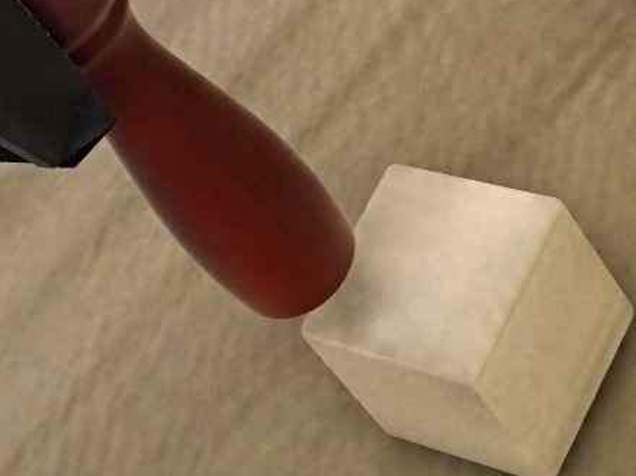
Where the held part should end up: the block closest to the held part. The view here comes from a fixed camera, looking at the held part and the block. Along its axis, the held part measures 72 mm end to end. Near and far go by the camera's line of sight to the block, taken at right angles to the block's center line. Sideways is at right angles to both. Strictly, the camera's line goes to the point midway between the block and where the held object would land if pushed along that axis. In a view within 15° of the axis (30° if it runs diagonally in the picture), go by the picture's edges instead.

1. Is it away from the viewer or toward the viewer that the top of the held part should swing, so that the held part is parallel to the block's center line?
Away
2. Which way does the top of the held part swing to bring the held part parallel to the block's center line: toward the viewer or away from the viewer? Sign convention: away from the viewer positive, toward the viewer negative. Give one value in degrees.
+1.5
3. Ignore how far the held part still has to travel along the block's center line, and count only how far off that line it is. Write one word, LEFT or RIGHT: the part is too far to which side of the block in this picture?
LEFT
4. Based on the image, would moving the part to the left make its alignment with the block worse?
Yes
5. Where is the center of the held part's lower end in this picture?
(297, 262)
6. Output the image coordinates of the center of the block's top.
(425, 264)
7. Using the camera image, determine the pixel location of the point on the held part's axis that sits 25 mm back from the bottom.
(205, 164)
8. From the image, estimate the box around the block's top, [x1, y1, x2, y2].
[293, 158, 561, 381]
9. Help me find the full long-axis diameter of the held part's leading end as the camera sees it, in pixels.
135
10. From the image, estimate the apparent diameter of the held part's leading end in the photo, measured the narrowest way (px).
100
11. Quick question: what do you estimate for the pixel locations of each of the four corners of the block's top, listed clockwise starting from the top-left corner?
(387, 158), (561, 195), (467, 381), (293, 331)
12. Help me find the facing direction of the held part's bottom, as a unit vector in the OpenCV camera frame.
[0.47, 0.54, 0.70]
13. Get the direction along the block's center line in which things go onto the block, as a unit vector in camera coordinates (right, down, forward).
[0.48, 0.55, 0.68]
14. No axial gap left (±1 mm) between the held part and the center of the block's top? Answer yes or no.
No
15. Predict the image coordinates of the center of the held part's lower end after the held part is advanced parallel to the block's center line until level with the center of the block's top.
(329, 296)
